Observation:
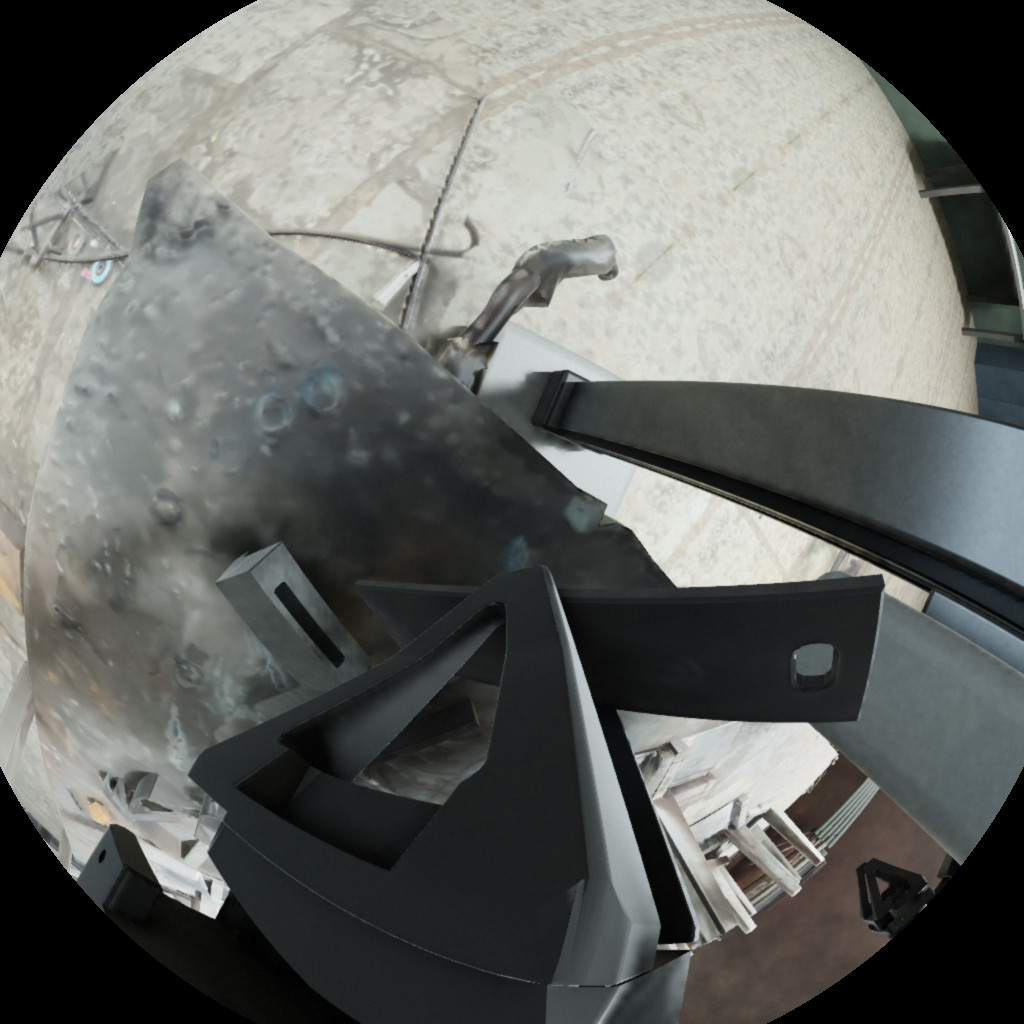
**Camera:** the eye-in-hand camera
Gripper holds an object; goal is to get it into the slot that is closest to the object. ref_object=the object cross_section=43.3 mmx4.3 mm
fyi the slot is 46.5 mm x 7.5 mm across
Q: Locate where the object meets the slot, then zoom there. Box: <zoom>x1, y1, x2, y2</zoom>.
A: <zoom>200, 240, 820, 860</zoom>
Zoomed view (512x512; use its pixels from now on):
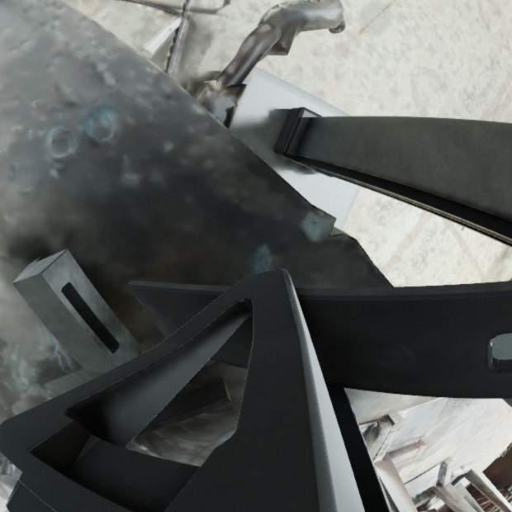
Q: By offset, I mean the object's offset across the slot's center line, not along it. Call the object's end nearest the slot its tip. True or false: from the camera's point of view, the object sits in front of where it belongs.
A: False
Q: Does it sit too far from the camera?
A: Yes.
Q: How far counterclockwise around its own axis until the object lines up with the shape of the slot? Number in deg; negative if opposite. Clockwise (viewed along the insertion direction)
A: 1
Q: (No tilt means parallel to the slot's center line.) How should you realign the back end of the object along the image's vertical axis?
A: Tilt it up
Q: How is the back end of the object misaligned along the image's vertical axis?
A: Tilted down
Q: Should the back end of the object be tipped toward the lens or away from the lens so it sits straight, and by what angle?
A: Away from the lens, 12°
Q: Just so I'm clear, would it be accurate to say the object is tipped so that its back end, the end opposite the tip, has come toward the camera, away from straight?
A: Yes
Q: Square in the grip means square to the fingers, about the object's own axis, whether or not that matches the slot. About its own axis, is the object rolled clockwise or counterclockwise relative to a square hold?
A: clockwise
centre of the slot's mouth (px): [91, 319]
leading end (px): [154, 317]
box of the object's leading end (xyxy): [126, 279, 180, 350]
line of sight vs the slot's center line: 32 deg
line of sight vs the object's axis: 32 deg
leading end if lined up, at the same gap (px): [132, 315]
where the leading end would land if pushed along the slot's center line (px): [112, 320]
